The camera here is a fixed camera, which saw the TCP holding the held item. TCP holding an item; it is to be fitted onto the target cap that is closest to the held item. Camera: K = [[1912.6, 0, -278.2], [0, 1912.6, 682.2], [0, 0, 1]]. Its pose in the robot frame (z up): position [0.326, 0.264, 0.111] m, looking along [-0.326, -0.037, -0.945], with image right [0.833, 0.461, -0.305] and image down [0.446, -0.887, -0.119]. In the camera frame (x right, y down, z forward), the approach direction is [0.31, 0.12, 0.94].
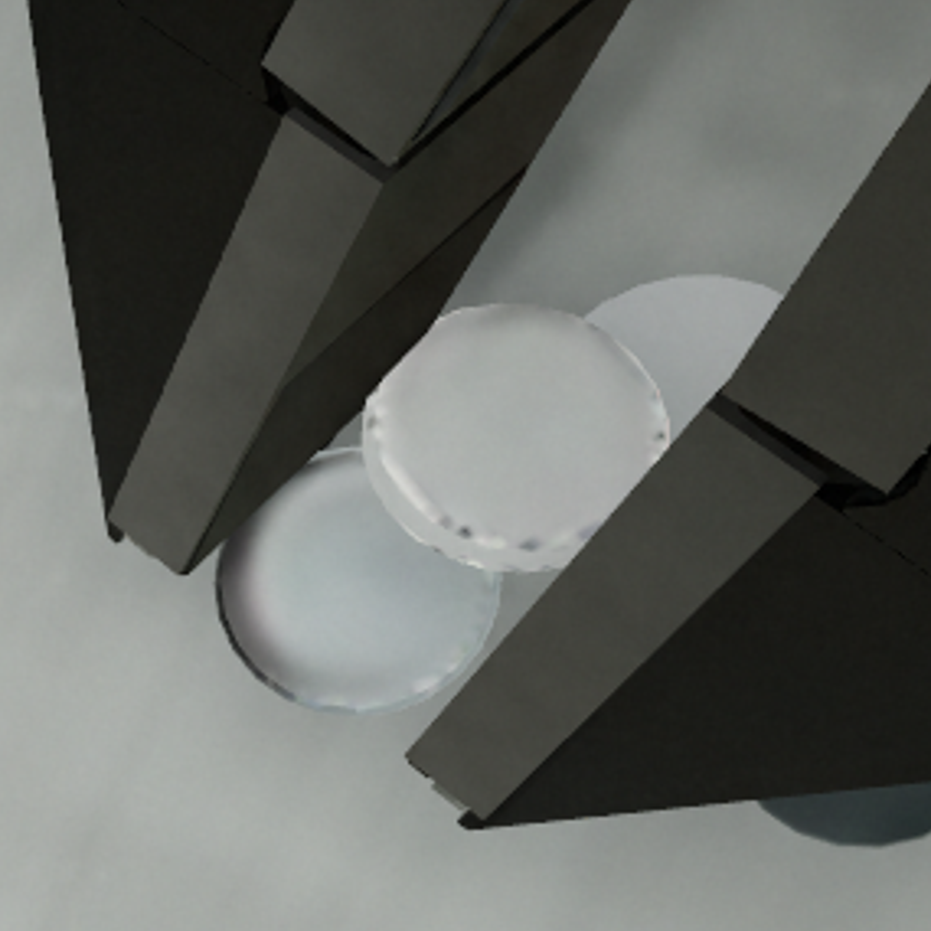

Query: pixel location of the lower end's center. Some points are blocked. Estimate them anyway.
(508, 442)
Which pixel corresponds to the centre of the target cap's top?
(355, 577)
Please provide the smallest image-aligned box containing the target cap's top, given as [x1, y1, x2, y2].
[214, 444, 502, 714]
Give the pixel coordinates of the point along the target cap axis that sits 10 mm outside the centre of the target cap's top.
(356, 551)
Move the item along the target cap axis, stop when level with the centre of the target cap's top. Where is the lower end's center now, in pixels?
(504, 454)
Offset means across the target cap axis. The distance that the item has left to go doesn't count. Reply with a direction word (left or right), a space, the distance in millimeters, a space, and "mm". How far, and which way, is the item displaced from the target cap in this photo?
right 10.2 mm
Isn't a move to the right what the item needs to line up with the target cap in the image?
No
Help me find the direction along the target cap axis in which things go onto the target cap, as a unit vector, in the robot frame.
[0.00, 0.00, -1.00]
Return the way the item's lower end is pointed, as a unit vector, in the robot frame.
[-0.03, -0.27, -0.96]
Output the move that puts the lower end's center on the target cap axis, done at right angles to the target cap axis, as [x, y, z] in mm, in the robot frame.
[-5.0, -12.0, 0.0]
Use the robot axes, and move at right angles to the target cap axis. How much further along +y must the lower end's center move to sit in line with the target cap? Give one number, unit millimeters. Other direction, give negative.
-12.0
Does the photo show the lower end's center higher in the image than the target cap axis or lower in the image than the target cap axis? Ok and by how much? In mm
8.1 mm higher
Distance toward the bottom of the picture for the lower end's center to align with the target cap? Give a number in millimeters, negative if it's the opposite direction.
+8.1
